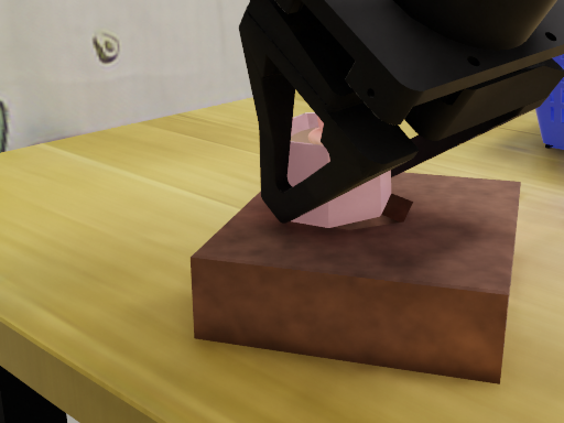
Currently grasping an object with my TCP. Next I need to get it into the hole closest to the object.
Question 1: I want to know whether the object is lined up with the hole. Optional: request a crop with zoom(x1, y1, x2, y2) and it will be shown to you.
zoom(130, 60, 460, 390)
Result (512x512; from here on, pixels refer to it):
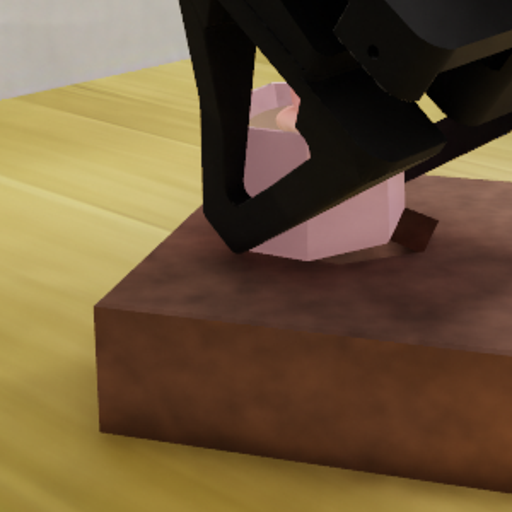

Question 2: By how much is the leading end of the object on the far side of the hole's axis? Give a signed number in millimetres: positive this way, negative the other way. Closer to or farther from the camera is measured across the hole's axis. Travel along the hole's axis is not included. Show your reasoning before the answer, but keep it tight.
Leading end at (310, 221), hole at (337, 226)
Gap along the axis ≈ 2.5 mm
Pushed straight in, it lands at (310, 231)
Its miss has a component of 5.2 px towards the camera
Scale that way ≈ 1.31 px/mm
Offset = 5.2 / 1.31 = 4.0 mm
Answer: -4.0

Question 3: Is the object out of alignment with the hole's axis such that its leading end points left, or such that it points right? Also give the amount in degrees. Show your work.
Leading end at (310, 221)
10 mm back along its center line: (308, 185)
If it were straight, that would be at (310, 184)
The difference has a component of 2.1 px left
At about 4.0 px/mm, that's 2.1 / 4.0 = 0.5 mm
Its upper end leans asin(0.5 / 10) = 3° that way, so its leading end points right
Answer: right, 3°

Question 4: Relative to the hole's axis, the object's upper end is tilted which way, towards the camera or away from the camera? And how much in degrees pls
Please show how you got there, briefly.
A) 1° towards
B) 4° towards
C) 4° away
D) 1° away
If it were straight, the object would be seen about 71° from end-on
It's seen about 67° from end-on
Its upper end leans 71 - 67 = 4° towards the camera, so its leading end points away from the camera
Answer: B
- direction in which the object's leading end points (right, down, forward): [0.06, 0.92, 0.39]
